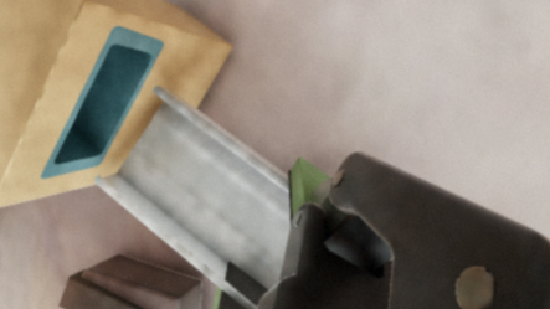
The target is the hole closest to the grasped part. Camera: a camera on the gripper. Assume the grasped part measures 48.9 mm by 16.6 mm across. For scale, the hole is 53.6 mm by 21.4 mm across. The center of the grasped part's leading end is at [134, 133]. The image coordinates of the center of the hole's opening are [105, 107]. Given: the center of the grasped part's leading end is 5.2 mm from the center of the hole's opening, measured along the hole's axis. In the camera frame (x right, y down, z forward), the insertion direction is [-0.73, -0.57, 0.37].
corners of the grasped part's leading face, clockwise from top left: [156, 84], [173, 88], [115, 175], [92, 182]
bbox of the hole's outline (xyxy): [52, 43, 155, 164]
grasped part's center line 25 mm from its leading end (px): [179, 167]
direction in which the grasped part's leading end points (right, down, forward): [-0.81, -0.56, 0.18]
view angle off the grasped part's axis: 68 deg
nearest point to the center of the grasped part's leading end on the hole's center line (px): [113, 115]
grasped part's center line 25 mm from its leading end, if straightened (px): [171, 170]
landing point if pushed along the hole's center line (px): [127, 126]

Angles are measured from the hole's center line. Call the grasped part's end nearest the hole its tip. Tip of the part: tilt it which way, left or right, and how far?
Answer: 7° to the right

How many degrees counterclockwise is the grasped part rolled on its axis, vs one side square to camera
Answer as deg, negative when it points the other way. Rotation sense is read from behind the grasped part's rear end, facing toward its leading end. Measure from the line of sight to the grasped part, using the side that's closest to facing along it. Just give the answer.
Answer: 20

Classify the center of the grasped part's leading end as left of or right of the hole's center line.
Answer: right

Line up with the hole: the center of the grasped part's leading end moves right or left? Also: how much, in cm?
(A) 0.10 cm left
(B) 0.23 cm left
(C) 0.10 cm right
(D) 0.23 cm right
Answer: A

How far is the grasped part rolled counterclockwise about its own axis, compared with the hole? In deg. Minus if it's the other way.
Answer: -10

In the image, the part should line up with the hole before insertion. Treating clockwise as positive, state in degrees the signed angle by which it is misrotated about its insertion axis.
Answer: +10°

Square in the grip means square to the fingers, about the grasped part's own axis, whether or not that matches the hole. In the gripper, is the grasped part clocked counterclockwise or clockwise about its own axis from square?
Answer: clockwise

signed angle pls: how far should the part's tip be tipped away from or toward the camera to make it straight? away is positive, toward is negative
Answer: +10°

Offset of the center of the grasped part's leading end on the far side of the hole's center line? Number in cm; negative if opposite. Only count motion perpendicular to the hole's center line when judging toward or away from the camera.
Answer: 1.98

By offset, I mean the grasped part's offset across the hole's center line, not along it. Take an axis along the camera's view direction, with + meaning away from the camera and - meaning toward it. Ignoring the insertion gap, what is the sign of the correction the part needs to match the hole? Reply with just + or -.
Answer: -
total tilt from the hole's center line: 12 deg
